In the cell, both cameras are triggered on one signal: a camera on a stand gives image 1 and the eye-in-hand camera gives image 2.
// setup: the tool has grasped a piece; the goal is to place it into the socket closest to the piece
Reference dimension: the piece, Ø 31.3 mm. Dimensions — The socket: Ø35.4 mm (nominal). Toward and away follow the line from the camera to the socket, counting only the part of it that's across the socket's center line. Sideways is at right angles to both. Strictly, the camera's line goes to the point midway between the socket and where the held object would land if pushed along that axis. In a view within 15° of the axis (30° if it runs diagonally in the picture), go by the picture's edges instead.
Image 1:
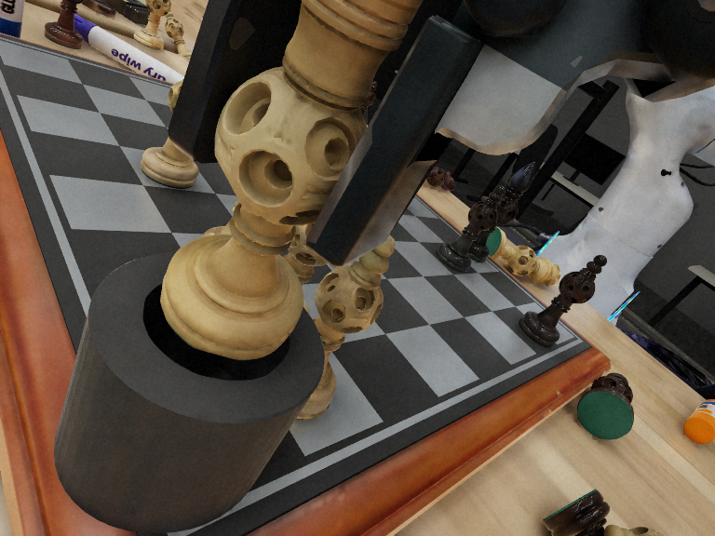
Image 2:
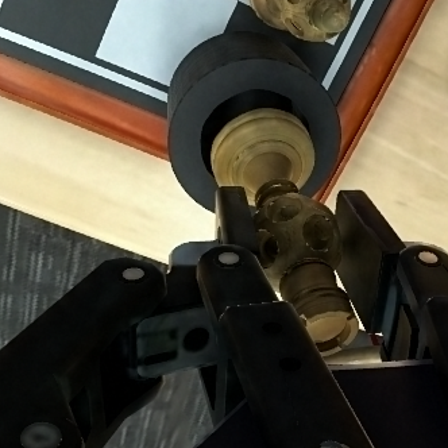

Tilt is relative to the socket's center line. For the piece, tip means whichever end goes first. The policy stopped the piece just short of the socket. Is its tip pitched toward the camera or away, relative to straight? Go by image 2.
Its tip is pitched toward the camera.

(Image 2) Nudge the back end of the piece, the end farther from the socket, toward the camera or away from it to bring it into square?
Toward the camera
